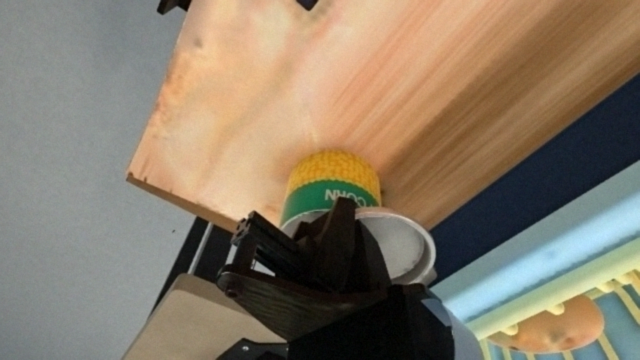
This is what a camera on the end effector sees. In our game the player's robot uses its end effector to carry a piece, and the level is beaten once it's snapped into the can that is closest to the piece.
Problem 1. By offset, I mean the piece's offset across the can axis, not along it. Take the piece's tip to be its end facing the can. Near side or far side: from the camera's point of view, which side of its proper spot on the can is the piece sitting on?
Near side
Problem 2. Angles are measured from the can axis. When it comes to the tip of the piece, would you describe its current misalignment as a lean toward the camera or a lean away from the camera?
Away
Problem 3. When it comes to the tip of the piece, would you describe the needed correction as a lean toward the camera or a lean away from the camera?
Toward
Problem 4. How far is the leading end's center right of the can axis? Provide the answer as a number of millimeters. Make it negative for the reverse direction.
+22.8
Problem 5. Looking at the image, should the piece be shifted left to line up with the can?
Yes
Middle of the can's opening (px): (329, 248)
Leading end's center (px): (371, 245)
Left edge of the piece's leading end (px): (320, 245)
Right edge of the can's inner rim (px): (382, 250)
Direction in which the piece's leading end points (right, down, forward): [0.06, -0.59, 0.81]
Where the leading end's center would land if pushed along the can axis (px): (371, 240)
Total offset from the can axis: 24.1 mm
